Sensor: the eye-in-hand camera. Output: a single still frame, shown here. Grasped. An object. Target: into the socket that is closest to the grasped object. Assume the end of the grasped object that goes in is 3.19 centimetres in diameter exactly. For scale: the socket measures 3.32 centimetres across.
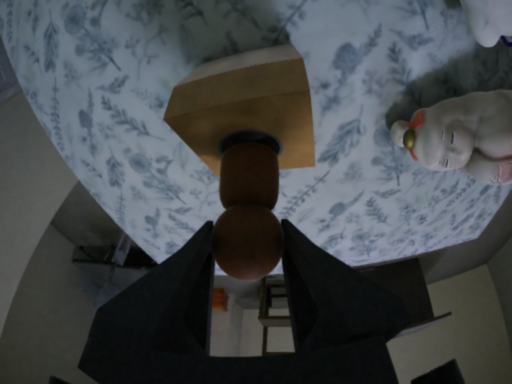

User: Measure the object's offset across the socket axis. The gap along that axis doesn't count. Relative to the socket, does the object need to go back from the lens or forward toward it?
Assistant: Forward toward the lens, 1.8 mm.
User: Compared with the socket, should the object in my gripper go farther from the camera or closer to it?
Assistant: It should go closer to the camera.
